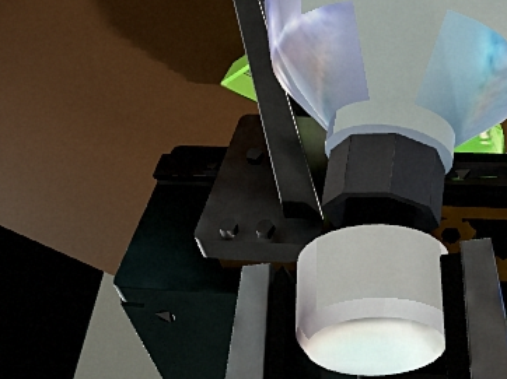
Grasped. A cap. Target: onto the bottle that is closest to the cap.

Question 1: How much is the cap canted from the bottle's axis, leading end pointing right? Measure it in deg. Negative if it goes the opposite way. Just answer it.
-8.5
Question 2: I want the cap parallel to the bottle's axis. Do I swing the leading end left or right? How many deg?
8.5° right
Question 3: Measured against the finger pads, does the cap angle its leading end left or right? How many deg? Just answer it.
0.4° left
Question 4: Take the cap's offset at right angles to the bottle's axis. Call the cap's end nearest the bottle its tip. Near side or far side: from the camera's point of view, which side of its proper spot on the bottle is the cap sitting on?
Far side
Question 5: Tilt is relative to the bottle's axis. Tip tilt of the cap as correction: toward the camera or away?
As correction, the tip should be tilted 7.7° toward the camera.
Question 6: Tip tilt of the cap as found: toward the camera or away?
As found, the tip is tilted 7.7° away from the camera.
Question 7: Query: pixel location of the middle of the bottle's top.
(380,217)
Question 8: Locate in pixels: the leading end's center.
(373,263)
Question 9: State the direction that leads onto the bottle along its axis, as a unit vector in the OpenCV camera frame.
[0.11, -0.85, 0.51]
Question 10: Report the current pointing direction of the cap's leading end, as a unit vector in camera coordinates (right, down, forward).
[-0.04, -0.79, 0.61]
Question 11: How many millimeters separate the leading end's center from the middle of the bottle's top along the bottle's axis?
5.2 mm
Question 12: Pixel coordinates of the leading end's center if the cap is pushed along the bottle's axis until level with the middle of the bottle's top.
(378,230)
